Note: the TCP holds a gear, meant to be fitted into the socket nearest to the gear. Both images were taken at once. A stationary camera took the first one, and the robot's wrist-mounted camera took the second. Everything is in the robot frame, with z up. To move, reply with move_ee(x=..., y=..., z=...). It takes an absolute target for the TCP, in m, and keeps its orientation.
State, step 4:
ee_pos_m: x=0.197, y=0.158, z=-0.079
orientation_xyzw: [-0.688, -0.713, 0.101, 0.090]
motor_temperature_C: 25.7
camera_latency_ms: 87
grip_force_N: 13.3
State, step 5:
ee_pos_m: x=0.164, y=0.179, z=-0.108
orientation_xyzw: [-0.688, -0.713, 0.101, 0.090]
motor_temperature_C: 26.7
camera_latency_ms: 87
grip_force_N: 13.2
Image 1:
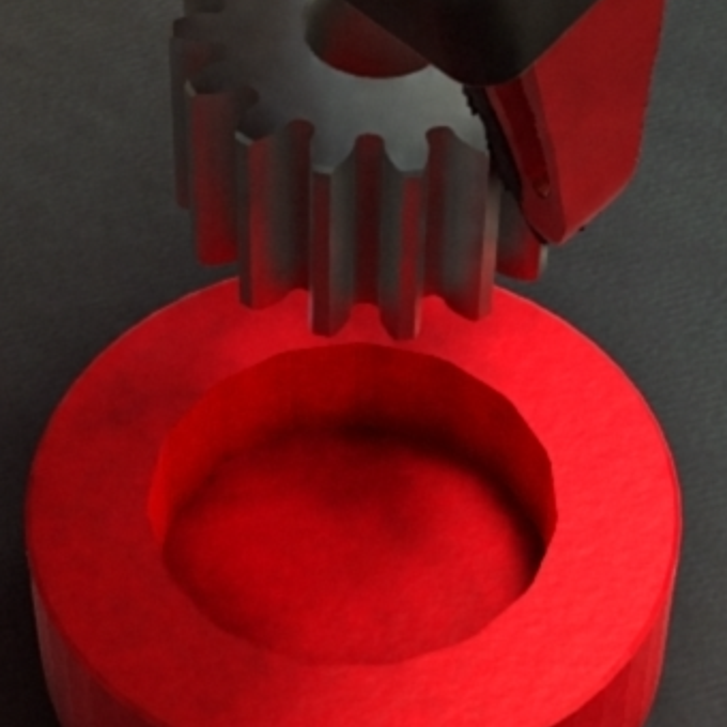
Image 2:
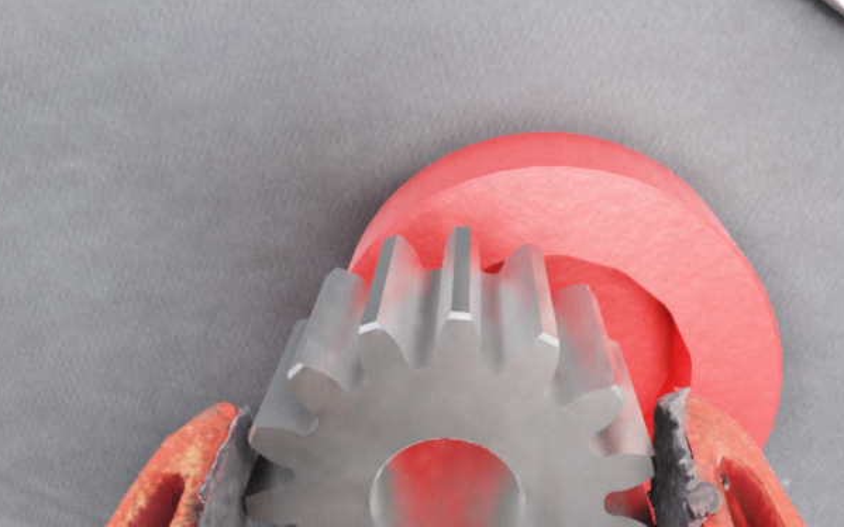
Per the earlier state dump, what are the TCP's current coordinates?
x=0.164, y=0.179, z=-0.108
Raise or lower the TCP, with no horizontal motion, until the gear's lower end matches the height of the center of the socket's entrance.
move_ee(x=0.164, y=0.179, z=-0.135)
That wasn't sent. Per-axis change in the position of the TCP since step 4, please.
x=-0.033, y=0.021, z=-0.029
